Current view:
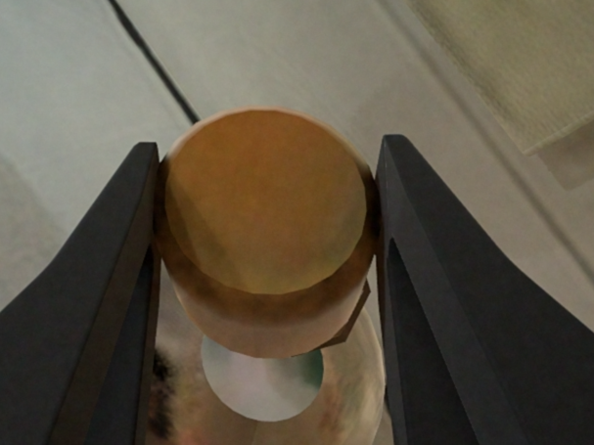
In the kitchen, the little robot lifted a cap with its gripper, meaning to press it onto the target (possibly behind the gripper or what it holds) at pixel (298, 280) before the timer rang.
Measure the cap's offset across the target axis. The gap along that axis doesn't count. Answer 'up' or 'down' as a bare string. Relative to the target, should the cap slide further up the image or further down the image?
down
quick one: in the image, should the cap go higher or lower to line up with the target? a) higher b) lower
b
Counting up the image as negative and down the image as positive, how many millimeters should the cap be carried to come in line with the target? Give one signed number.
+2 mm
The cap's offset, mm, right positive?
-9 mm
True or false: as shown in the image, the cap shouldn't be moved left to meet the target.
True
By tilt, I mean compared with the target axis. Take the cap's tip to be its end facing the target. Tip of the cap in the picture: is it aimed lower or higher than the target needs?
lower
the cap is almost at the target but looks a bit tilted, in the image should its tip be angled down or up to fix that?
its tip should be angled up.
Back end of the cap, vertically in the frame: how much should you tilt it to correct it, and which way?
11°, down
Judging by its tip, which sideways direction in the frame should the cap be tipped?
Left
